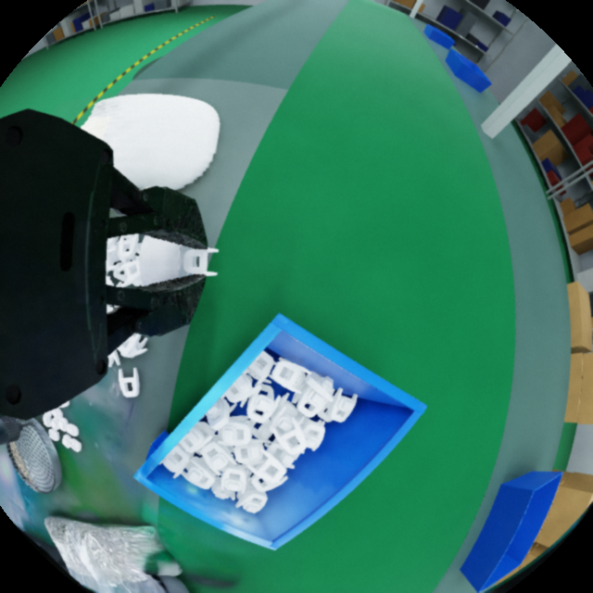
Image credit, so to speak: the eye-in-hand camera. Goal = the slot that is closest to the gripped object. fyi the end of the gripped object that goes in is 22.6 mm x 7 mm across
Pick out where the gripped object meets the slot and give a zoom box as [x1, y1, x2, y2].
[150, 220, 250, 320]
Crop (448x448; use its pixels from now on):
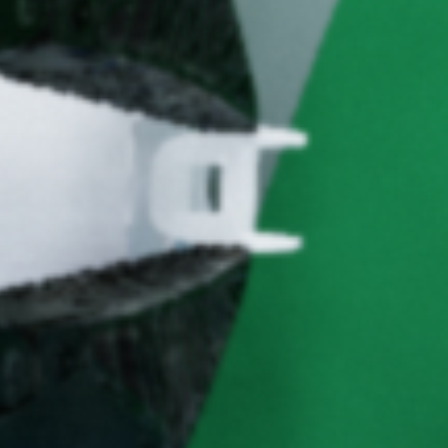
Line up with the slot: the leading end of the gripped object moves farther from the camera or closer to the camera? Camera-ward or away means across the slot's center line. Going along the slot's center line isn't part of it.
Farther
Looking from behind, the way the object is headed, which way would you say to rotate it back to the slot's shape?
Clockwise.
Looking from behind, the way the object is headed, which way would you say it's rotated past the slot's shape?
Counterclockwise.
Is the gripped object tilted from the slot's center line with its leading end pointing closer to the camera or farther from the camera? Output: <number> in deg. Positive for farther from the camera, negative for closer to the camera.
16.1
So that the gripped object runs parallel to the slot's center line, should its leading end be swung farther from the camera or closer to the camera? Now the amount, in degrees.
Closer, 16.1°
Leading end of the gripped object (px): (158,187)
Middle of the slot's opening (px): (173,185)
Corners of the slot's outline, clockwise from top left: (177,114), (188,136), (171,256), (158,239)
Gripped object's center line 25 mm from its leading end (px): (272,190)
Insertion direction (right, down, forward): [-0.99, -0.05, -0.16]
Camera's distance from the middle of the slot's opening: 23.6 cm
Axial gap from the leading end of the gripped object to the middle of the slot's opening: 1.3 mm
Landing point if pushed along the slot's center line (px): (151,187)
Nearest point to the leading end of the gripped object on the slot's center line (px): (179,185)
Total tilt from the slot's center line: 16.1°
